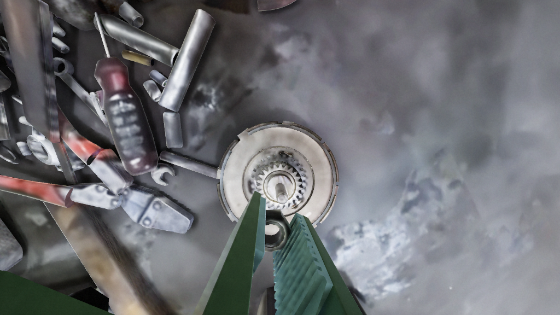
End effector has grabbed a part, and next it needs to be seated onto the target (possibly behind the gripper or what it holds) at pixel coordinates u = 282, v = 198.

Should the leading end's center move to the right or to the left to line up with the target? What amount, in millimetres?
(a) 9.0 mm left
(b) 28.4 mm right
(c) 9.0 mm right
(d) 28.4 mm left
c
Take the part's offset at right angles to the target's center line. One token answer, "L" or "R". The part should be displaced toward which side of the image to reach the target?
R
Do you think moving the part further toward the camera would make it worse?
Yes
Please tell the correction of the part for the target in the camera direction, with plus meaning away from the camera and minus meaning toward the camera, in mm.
+3.8 mm
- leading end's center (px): x=270, y=226
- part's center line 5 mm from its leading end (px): x=270, y=231
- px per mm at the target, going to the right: 1.3
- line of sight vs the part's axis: 24.9°
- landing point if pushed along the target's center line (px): x=270, y=195
